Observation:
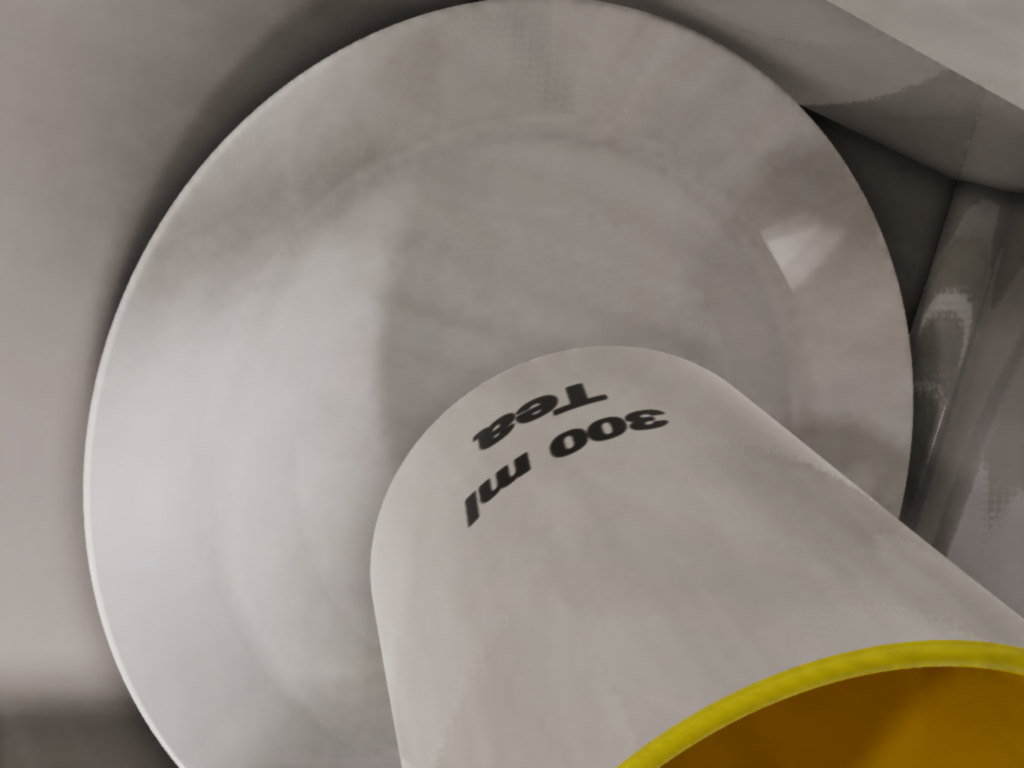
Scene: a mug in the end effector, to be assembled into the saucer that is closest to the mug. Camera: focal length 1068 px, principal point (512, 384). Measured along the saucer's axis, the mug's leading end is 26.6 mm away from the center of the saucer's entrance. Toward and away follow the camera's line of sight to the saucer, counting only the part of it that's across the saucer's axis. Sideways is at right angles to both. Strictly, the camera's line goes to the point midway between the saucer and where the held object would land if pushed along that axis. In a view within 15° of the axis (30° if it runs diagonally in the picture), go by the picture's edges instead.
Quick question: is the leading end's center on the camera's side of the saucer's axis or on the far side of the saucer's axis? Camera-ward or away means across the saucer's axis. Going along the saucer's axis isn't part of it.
Camera's side

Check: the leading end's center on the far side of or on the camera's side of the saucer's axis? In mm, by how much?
4.4 mm to the camera's side

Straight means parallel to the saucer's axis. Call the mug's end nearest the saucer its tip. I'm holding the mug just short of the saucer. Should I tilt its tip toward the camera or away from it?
Toward the camera.

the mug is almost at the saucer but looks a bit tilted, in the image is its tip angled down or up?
its tip is angled up.
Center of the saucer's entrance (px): (570, 467)
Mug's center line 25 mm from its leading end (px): (629, 621)
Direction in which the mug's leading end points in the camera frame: [-0.22, -0.34, 0.92]
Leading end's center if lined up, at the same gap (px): (635, 500)
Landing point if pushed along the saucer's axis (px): (525, 510)
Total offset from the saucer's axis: 13.1 mm
